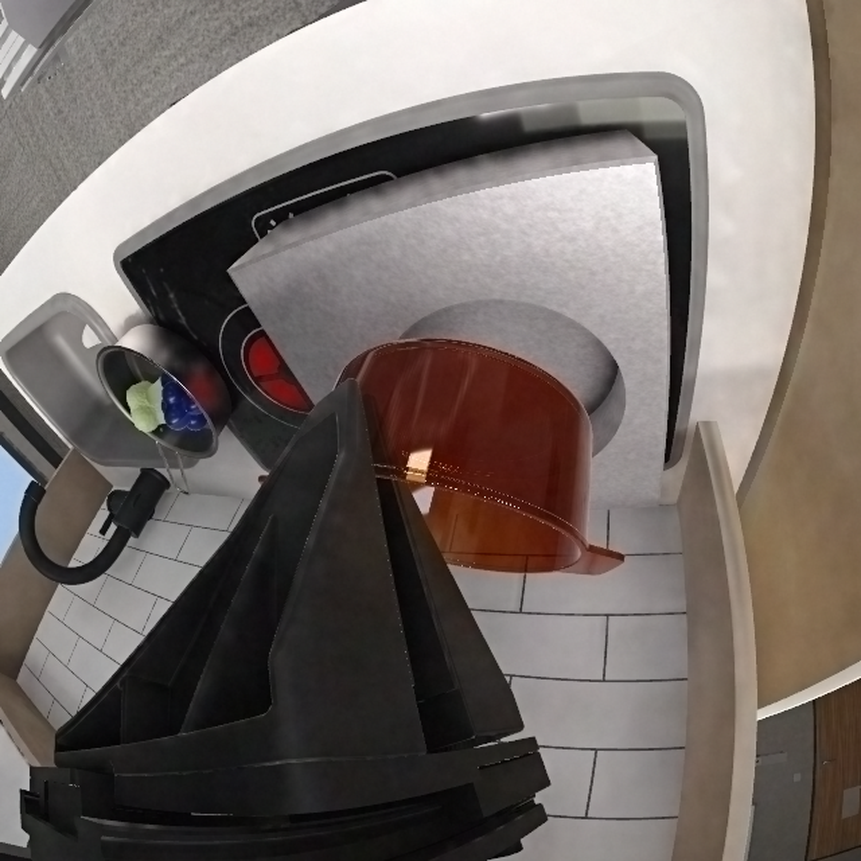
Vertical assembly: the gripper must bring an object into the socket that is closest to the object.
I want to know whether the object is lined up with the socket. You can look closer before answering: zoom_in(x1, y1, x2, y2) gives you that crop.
zoom_in(210, 100, 730, 620)
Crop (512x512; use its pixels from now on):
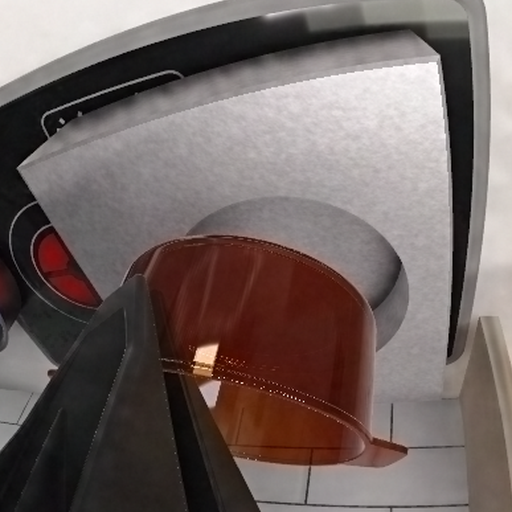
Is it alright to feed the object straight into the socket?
Not yet. Swing the object's back end 13.9 degrees toward the camera, pivoting on its leading end. Move the object 12 mm right and 7 mm away from the camera. Then slide it straight in.
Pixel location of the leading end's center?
(248, 312)
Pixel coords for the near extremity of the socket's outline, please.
(308, 198)
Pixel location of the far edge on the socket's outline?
(271, 370)
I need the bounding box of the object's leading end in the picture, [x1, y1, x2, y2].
[130, 231, 373, 365]
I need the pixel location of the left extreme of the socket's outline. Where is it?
(170, 280)
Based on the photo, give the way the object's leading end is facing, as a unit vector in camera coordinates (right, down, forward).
[0.24, -0.87, 0.44]
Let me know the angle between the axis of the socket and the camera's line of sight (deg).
45.0 degrees
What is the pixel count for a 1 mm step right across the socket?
2.8
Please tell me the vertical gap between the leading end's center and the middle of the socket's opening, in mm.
15 mm
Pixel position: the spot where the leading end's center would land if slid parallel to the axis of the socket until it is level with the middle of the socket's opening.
(255, 282)
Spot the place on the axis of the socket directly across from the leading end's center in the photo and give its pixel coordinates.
(282, 332)
